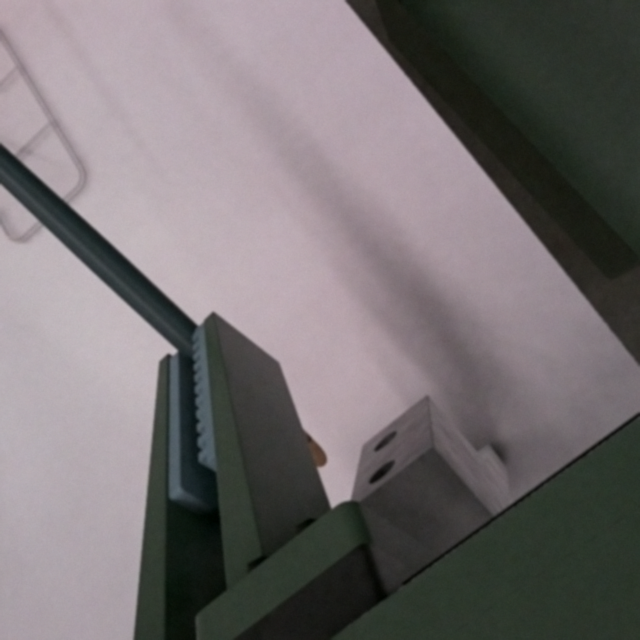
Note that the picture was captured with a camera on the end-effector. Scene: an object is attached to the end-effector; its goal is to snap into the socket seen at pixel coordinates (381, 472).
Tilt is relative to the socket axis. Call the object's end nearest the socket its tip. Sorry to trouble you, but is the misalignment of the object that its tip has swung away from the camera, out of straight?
Yes
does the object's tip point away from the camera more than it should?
yes
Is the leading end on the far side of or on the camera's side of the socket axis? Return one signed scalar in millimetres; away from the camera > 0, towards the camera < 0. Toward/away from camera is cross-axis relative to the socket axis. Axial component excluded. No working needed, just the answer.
-1
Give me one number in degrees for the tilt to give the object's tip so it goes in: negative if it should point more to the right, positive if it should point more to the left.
+5°
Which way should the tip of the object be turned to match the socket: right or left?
Left
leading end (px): [324, 465]
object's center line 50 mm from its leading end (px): [189, 339]
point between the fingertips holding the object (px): [221, 364]
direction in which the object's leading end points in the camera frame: [0.67, 0.69, 0.26]
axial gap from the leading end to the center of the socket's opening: 12 mm
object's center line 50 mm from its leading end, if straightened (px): [203, 325]
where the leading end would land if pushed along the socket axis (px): [354, 499]
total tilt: 15°
